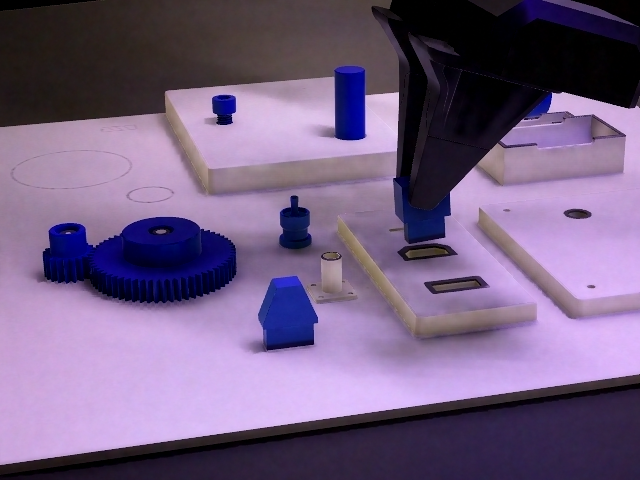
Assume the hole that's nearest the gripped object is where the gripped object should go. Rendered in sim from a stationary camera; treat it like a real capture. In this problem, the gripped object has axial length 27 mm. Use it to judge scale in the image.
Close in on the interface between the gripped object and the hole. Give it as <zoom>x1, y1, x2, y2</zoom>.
<zoom>370, 180, 470, 280</zoom>
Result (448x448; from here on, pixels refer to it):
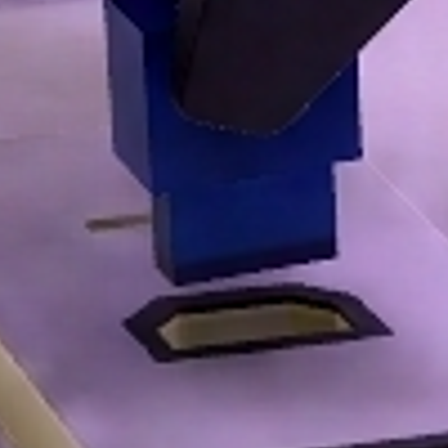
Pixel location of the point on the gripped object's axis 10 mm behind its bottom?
(237, 160)
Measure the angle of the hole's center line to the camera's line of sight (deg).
68°
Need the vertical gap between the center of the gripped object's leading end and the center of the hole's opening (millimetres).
6 mm
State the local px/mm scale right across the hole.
10.5
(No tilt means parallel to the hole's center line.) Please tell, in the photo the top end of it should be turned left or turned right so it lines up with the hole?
right
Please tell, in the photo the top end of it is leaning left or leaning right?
left
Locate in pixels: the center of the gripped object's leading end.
(243, 257)
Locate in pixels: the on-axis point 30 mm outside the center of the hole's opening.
(254, 21)
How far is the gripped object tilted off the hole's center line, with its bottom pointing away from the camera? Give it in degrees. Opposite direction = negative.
1
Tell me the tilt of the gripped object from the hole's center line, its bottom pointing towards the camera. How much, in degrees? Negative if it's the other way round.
-1
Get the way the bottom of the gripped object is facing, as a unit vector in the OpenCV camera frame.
[0.08, 0.92, 0.38]
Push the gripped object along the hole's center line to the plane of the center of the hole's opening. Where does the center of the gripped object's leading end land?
(242, 321)
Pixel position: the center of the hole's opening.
(250, 319)
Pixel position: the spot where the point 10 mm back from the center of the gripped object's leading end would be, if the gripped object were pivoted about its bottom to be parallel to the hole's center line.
(244, 159)
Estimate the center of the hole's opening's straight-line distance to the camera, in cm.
58.2 cm
